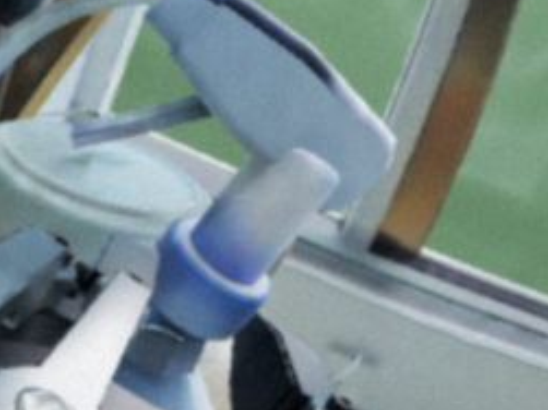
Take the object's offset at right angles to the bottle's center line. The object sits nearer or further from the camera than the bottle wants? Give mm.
Nearer, 6 mm.
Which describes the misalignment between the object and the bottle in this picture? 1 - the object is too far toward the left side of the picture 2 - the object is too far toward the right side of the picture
2
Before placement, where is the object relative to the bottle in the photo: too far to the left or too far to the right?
It's too far to the right.
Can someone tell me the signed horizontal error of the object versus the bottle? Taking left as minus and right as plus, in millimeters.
+3 mm
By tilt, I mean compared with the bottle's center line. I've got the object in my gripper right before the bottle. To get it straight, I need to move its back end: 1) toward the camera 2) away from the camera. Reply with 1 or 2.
2
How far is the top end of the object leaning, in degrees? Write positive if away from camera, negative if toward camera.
-3°
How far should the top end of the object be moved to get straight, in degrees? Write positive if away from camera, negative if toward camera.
+3°
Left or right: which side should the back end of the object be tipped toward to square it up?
Left
